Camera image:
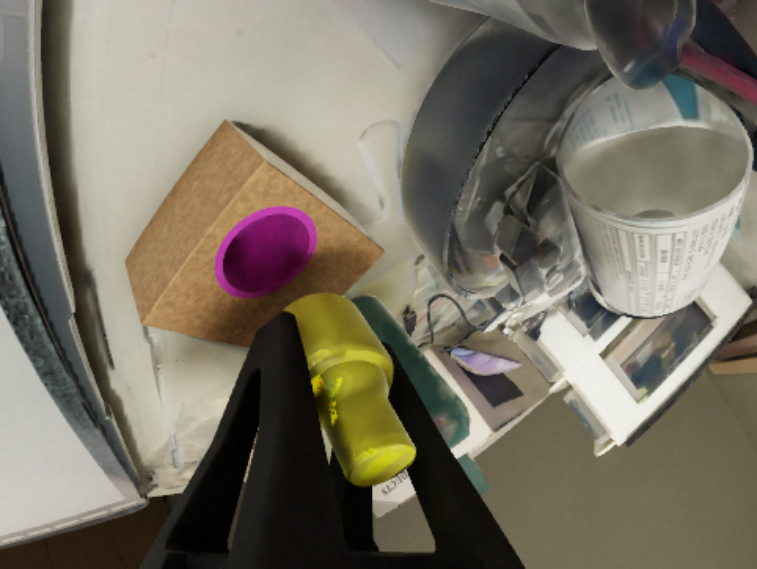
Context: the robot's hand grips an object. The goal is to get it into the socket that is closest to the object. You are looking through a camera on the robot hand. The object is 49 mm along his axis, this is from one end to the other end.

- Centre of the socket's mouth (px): (267, 255)
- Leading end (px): (315, 334)
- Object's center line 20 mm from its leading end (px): (337, 378)
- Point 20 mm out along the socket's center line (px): (296, 299)
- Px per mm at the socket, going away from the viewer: 2.2
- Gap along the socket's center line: 0.0258 m
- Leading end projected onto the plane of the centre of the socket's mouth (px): (277, 277)
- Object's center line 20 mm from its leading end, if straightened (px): (350, 387)
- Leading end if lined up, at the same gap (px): (305, 313)
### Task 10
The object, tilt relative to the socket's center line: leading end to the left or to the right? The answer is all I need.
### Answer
Right
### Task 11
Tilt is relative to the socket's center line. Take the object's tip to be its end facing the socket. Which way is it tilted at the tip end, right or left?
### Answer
right
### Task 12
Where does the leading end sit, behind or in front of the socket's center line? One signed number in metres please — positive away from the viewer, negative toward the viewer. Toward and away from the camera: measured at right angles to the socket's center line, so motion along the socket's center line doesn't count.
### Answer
0.0117
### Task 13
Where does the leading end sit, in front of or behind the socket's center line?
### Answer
Behind
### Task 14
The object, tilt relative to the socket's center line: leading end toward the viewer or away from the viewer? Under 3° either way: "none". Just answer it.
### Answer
Away
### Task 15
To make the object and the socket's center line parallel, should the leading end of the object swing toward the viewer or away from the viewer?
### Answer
Toward
